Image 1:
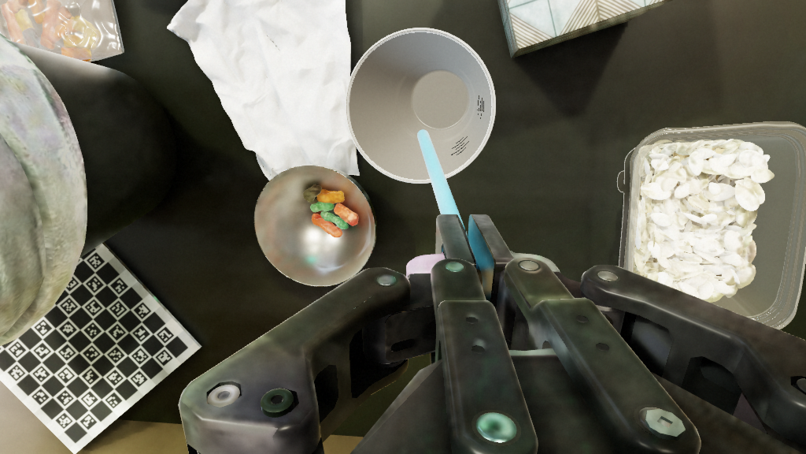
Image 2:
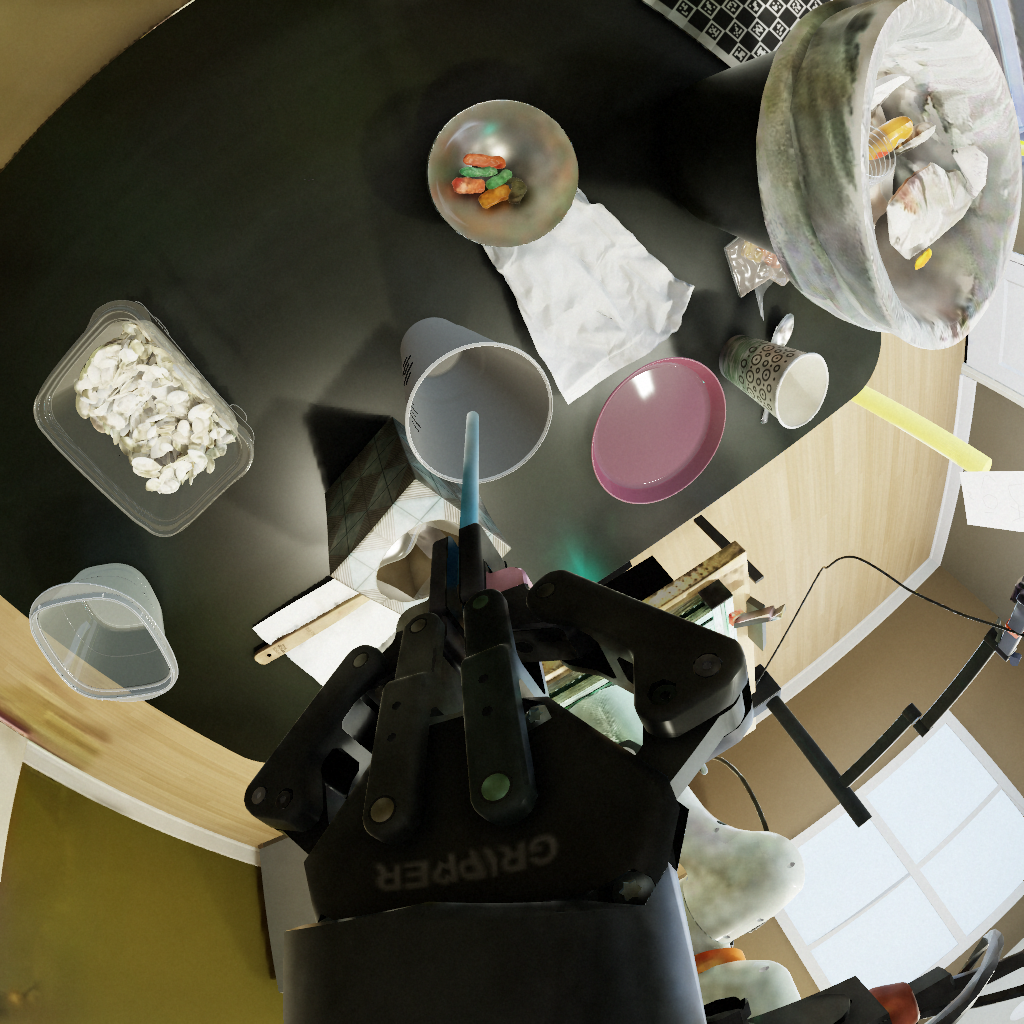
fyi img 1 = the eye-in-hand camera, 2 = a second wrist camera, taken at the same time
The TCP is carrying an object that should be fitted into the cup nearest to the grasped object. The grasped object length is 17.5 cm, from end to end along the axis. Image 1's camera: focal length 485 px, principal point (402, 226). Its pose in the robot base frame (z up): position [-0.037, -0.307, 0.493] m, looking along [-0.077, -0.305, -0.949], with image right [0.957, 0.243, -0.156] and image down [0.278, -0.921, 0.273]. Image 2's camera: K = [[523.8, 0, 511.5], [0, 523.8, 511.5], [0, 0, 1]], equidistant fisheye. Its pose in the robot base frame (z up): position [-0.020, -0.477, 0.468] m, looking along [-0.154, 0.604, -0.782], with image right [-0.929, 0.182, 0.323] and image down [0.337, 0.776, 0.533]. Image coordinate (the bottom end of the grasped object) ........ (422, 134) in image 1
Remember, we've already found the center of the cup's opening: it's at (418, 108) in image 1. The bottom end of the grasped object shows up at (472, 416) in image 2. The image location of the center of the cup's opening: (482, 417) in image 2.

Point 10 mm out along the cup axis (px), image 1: (416, 109)
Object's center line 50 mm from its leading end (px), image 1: (432, 161)
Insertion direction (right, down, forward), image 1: [0.16, -0.27, 0.95]
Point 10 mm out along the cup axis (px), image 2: (486, 423)
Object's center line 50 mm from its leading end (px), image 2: (471, 449)
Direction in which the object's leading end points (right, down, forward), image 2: [-0.06, -0.50, 0.87]
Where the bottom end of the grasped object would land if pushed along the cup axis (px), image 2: (464, 404)
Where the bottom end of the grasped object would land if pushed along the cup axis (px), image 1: (426, 131)
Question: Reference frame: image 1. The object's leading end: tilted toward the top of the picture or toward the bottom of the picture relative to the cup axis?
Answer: Up
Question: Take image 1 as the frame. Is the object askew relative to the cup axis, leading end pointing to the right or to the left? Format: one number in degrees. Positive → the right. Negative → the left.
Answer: -12
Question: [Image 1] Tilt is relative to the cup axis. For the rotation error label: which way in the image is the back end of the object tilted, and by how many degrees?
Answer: Right, 12°
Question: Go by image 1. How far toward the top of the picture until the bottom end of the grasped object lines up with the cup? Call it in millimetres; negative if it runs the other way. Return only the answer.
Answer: +14.5
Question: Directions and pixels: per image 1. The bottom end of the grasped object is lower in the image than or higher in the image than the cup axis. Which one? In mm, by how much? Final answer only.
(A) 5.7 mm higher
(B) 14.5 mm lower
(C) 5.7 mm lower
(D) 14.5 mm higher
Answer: B
